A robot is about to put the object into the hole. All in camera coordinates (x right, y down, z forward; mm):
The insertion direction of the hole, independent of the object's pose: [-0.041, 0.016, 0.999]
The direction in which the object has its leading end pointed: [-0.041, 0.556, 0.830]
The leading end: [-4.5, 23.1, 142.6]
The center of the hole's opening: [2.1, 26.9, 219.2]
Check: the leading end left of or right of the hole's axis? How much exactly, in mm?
9.7 mm left
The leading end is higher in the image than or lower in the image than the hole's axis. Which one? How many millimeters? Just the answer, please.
2.5 mm higher
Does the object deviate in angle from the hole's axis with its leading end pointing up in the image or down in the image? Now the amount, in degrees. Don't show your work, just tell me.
33° down
